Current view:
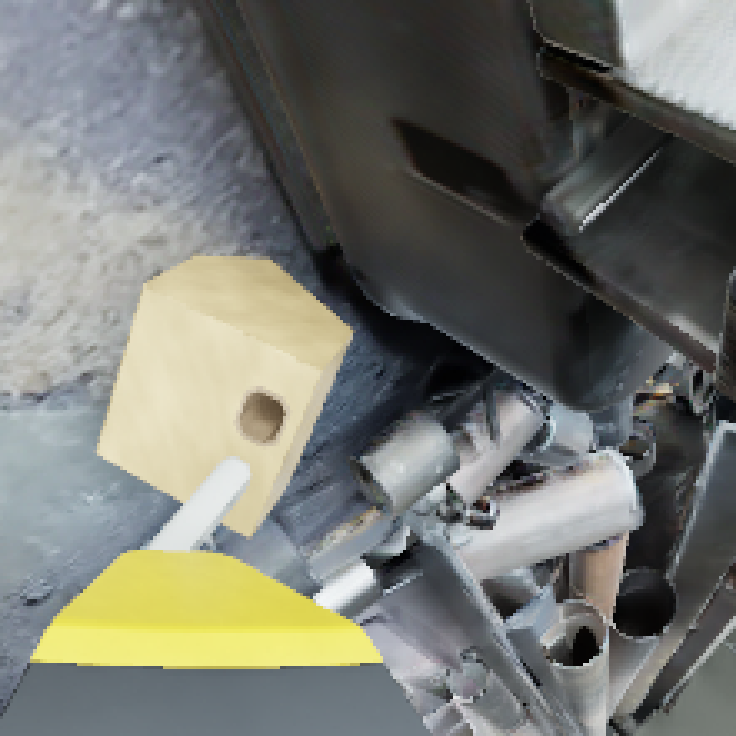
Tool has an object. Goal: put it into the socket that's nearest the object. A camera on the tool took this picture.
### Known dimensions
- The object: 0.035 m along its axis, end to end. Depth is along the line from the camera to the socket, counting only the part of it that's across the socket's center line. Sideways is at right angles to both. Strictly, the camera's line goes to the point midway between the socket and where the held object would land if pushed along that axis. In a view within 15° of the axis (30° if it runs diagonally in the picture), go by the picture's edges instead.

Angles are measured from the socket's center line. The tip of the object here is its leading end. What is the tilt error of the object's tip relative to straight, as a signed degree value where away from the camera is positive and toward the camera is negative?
-17°
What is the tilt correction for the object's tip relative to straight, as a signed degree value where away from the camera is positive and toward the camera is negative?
+17°
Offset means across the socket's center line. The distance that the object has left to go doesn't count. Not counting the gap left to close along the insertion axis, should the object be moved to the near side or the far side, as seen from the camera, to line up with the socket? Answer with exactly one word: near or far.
far
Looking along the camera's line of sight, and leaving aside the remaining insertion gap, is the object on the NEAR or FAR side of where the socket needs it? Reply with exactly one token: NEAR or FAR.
NEAR
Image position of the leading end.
(239, 469)
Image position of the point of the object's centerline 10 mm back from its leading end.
(207, 507)
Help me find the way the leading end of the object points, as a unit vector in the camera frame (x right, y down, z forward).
[0.53, -0.46, 0.71]
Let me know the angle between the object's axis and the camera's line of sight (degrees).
53
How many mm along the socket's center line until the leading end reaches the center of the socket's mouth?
25.0 mm
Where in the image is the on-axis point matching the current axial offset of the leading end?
(209, 475)
